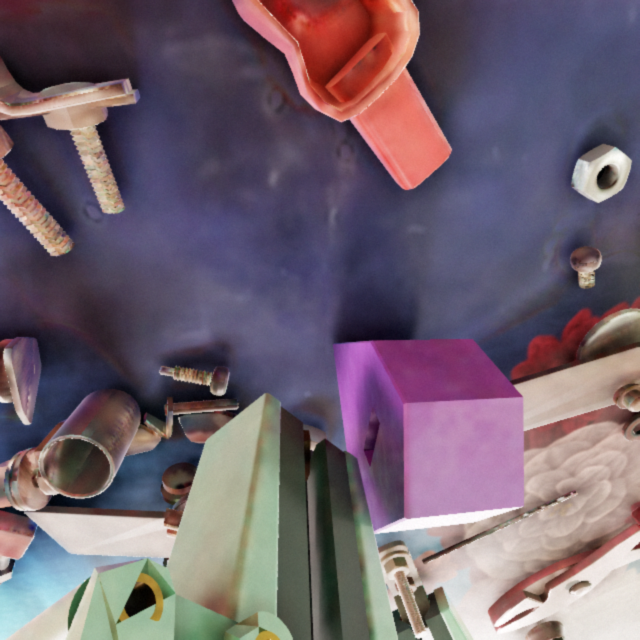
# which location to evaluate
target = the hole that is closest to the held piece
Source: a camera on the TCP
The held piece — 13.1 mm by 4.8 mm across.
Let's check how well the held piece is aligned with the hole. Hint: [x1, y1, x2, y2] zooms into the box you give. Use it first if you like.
[270, 370, 410, 510]
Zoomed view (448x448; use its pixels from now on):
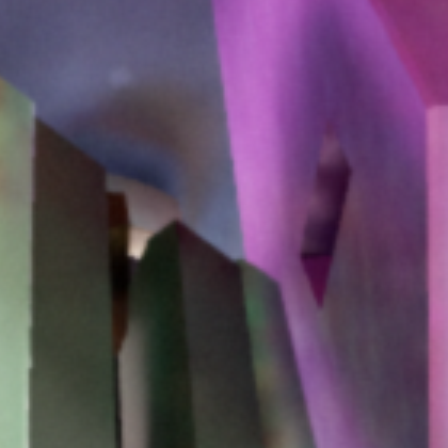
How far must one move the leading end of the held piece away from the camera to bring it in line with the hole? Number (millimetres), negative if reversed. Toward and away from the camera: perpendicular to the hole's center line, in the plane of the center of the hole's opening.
-8.3
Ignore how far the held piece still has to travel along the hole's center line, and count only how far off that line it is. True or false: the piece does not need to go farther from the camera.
True
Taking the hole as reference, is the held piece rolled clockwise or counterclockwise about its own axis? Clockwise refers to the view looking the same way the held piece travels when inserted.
counterclockwise
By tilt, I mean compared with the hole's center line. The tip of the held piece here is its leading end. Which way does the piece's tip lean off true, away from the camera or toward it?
Toward
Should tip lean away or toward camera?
away
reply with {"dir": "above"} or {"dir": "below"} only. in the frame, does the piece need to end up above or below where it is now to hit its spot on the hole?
{"dir": "above"}
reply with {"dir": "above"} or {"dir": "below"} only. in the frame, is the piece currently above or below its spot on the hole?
{"dir": "below"}
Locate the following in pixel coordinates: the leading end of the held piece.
(125, 274)
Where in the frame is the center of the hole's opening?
(324, 215)
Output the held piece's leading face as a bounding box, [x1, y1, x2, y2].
[121, 187, 130, 361]
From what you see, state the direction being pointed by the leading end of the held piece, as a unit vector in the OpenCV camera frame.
[0.99, -0.03, 0.13]
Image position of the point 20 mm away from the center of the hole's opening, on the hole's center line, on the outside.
(61, 233)
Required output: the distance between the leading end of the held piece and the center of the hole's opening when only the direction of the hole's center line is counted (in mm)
13.8 mm
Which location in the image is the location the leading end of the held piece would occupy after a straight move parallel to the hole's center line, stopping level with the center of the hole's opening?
(294, 262)
